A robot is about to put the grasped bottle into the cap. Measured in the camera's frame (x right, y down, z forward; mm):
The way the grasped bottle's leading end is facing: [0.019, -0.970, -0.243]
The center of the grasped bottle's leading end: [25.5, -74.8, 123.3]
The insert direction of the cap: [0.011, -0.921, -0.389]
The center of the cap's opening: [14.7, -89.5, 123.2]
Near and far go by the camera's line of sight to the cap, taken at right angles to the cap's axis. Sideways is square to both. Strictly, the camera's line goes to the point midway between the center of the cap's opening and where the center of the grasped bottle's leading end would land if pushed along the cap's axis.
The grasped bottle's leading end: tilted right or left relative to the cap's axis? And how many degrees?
Left, 1 degree
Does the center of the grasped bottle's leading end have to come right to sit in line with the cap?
No
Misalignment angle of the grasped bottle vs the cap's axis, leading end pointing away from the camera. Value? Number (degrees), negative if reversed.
9
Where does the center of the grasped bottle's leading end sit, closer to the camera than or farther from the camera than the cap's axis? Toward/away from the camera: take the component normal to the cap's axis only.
Closer
